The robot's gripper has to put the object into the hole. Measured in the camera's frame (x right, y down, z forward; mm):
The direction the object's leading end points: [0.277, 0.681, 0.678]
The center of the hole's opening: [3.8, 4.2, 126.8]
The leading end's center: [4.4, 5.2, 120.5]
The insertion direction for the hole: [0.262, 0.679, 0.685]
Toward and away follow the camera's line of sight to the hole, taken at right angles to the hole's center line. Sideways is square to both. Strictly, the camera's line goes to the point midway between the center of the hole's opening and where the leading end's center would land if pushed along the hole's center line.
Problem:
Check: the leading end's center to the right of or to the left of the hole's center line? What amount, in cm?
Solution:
0.03 cm right
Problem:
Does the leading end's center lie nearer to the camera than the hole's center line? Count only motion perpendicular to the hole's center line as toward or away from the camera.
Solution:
yes
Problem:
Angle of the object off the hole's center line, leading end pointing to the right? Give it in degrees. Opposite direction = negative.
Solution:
1
